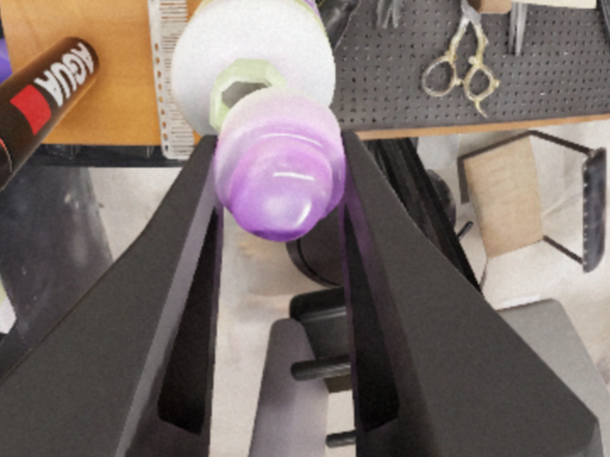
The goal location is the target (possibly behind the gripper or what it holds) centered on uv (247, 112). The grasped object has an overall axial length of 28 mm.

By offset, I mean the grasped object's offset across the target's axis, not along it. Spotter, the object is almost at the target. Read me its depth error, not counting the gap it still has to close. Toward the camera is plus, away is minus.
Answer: +3.6 mm
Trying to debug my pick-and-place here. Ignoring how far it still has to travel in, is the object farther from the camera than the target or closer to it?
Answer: Closer
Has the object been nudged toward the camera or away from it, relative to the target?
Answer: Toward it
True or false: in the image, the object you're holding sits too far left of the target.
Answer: False
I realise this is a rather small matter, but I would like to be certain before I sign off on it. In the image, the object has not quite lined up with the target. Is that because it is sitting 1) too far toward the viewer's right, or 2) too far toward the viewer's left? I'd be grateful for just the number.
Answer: 1
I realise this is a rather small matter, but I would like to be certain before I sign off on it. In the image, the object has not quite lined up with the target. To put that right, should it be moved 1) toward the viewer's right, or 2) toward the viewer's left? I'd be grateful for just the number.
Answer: 2
